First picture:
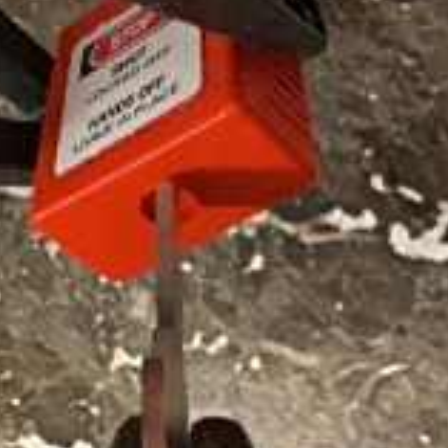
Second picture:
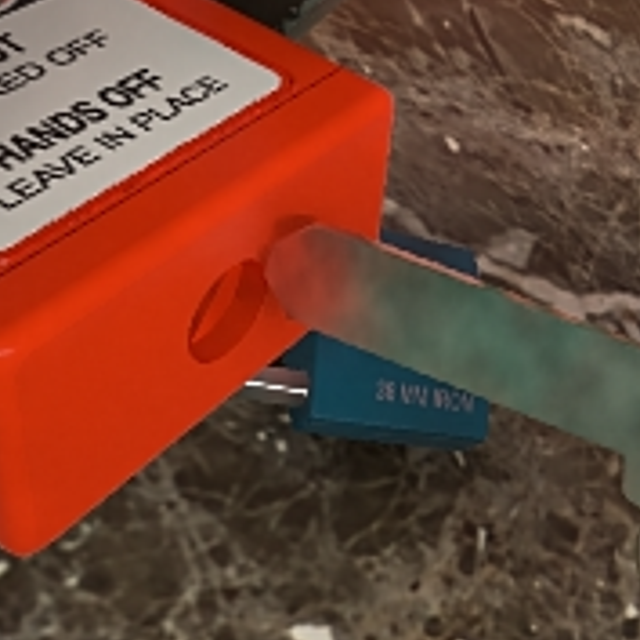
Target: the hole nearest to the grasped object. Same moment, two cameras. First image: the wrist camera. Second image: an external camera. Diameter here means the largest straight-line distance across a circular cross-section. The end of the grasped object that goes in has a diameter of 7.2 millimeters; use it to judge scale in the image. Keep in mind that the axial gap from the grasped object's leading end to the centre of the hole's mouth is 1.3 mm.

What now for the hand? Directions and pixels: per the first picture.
Swing the grasped object's rear end 7° away from the viewer, pivoting on its leading end. Shift the grasped object 5.0 mm away from the viewer. Then push it straight in.
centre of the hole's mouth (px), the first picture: (169, 207)
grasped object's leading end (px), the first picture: (168, 190)
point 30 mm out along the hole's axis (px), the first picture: (165, 393)
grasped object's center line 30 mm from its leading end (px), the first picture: (170, 363)
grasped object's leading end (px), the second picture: (273, 257)
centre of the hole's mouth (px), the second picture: (228, 311)
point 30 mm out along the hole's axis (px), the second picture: (584, 520)
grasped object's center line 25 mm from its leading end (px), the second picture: (593, 381)
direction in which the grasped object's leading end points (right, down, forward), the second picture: [-0.91, -0.34, 0.21]
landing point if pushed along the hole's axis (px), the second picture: (259, 249)
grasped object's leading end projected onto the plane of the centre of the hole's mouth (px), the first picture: (168, 183)
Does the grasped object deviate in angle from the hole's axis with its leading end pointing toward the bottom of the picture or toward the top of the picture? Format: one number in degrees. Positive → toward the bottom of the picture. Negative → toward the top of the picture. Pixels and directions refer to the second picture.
8
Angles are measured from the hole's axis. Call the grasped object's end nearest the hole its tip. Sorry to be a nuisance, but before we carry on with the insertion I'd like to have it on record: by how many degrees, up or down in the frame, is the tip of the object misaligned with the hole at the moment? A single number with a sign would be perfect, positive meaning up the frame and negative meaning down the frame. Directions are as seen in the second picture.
-8°
